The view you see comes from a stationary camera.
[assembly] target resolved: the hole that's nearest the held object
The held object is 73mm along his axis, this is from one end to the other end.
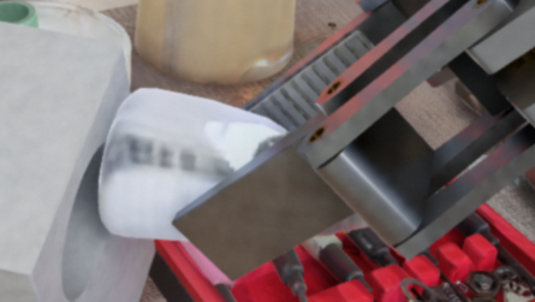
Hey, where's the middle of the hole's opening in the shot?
(92, 219)
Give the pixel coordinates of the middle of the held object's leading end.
(122, 159)
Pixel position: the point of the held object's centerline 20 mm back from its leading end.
(190, 170)
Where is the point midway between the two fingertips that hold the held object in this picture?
(234, 191)
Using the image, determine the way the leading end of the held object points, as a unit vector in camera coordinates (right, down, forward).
[-0.98, -0.16, 0.12]
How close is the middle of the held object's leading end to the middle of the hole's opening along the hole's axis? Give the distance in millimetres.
1 mm
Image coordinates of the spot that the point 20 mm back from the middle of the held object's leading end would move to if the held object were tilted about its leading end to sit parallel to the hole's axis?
(190, 172)
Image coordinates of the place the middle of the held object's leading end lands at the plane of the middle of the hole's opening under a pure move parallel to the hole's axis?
(117, 158)
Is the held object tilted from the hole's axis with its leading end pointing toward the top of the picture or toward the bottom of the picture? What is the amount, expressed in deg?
down, 1°
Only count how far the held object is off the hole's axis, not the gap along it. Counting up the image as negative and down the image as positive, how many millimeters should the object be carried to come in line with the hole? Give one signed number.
+18 mm
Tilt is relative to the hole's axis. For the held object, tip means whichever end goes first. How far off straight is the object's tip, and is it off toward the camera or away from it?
2°, away from the camera
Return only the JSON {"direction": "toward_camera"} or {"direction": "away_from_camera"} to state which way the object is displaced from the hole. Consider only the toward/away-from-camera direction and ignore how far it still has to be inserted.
{"direction": "away_from_camera"}
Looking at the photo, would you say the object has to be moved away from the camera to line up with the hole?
No
